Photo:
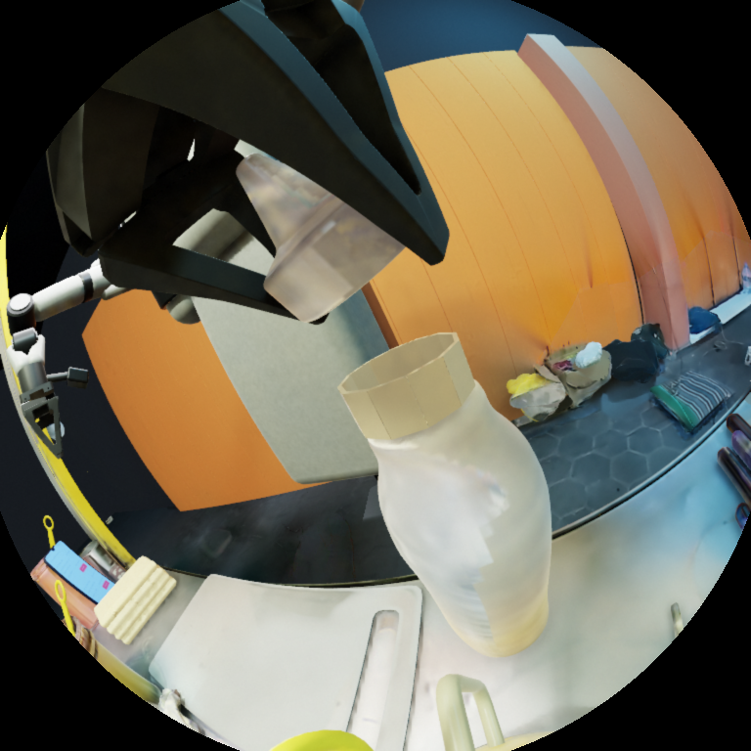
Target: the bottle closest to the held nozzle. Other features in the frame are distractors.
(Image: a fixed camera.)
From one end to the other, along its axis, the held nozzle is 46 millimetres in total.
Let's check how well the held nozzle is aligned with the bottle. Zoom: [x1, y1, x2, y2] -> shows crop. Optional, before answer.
[250, 80, 580, 410]
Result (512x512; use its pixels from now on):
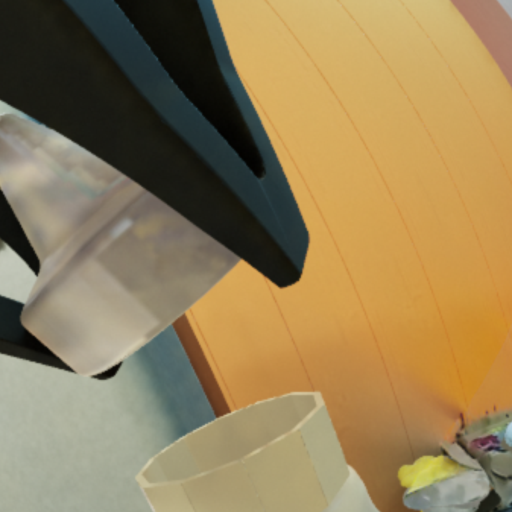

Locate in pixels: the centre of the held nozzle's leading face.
(169, 294)

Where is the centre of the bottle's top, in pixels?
(228, 434)

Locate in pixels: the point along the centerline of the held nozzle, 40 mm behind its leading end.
(20, 137)

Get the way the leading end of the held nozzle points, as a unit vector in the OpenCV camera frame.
[0.62, 0.62, 0.48]

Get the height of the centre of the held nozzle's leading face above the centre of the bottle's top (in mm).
28 mm

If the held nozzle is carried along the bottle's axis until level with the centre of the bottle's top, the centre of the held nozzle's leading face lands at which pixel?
(234, 432)

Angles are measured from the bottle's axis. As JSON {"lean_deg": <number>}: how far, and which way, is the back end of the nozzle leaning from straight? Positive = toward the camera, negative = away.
{"lean_deg": 18}

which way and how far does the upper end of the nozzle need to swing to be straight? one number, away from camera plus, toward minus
+18°

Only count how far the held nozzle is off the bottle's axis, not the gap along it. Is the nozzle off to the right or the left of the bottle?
It's off to the right.

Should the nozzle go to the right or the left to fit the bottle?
It should go to the left.

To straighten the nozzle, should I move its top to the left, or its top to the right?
Top to the right

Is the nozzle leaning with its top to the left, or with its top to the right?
Top to the left

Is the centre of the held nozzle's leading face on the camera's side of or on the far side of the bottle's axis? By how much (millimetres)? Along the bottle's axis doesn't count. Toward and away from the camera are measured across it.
camera's side, 1 mm

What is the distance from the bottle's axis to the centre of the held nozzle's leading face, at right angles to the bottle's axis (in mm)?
2 mm
